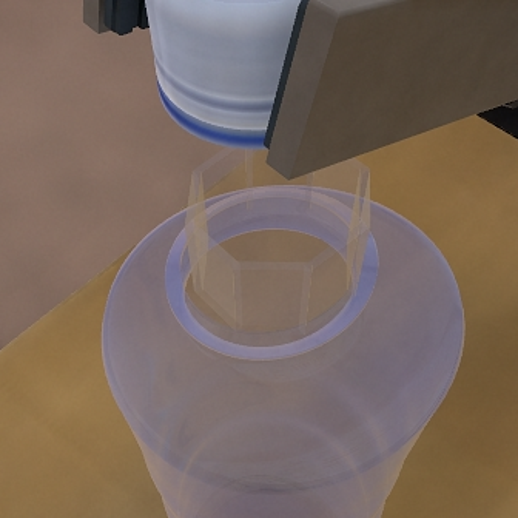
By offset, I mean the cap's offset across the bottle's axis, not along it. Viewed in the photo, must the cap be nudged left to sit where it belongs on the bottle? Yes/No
No
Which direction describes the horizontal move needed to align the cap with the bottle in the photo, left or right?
Right
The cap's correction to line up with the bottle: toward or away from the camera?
Toward
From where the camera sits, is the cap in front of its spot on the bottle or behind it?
behind
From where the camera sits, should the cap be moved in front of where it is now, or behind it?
in front
